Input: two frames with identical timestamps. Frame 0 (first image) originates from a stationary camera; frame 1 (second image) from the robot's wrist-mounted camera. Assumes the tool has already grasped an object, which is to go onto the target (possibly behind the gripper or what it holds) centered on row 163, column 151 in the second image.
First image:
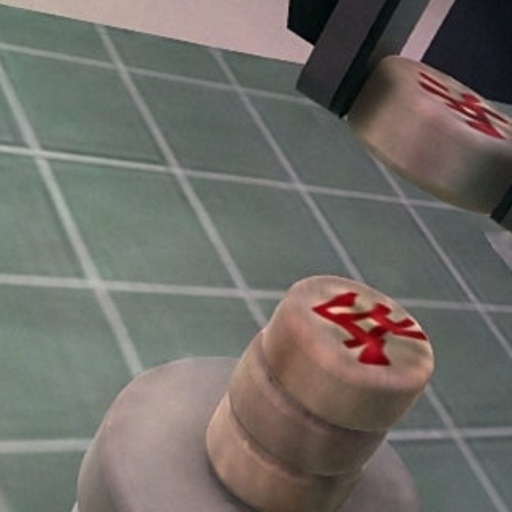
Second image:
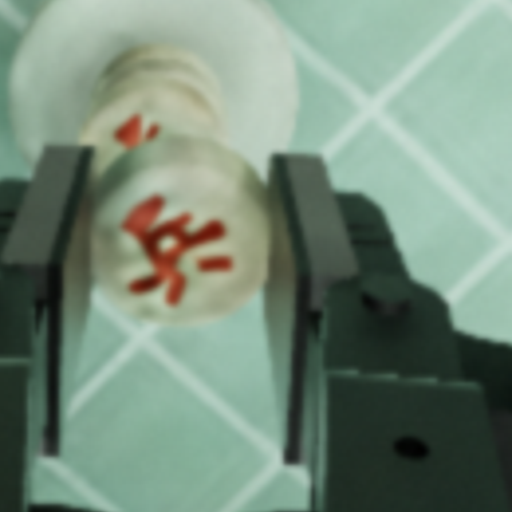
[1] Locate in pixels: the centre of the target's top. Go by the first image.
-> (364, 327)
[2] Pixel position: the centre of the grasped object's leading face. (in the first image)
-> (422, 164)
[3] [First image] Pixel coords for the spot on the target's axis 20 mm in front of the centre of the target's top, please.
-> (427, 225)
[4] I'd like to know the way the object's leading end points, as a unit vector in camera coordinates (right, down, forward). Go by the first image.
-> [-0.53, 0.79, 0.30]
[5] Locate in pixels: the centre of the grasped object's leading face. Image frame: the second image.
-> (180, 210)
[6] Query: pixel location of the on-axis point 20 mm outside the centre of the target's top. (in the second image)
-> (148, 213)
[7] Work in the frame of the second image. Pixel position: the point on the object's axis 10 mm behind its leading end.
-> (179, 253)
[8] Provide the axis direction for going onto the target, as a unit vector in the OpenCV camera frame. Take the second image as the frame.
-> [-0.03, -0.19, 0.98]
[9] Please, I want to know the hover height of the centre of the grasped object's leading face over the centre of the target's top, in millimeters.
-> 30.0 mm
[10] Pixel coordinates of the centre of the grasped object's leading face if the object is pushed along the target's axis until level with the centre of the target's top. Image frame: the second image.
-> (180, 135)
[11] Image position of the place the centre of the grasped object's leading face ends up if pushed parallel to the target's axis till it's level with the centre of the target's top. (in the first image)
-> (326, 324)
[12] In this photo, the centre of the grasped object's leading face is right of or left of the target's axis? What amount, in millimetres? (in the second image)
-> Right, 4.6 mm
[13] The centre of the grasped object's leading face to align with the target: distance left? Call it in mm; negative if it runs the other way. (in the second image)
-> +4.6
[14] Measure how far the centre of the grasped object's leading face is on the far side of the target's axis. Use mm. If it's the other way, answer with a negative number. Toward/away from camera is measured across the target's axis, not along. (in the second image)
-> -5.0
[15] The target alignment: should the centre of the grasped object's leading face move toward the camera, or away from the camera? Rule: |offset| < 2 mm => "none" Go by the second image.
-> Away
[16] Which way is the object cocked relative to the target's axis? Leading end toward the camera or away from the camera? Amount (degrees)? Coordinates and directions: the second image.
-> Toward, 9°
